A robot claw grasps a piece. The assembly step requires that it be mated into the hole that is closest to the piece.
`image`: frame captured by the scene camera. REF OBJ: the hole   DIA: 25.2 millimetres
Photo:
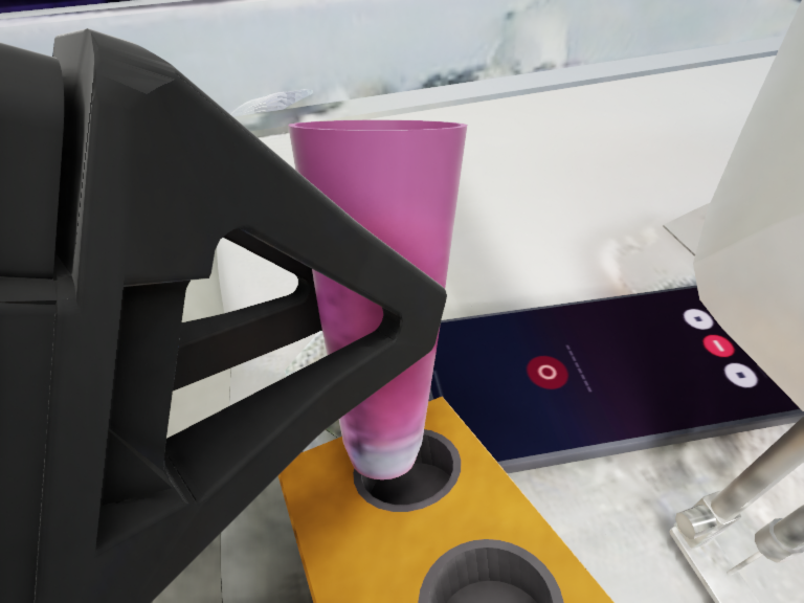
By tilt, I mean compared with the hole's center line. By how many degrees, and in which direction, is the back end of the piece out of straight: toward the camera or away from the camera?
4.5°, away from the camera
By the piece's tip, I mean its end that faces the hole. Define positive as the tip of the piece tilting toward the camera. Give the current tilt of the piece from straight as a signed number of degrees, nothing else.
4.5
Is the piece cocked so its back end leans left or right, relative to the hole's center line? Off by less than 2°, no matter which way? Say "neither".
right
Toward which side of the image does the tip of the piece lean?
Left
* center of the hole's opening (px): (406, 466)
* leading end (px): (383, 457)
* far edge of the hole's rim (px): (399, 434)
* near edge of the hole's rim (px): (415, 503)
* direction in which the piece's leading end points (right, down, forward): [0.00, 0.92, 0.38]
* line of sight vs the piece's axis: 50.7°
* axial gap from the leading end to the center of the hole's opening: 0.45 cm
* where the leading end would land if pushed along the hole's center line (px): (385, 469)
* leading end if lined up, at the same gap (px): (404, 454)
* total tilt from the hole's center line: 10.5°
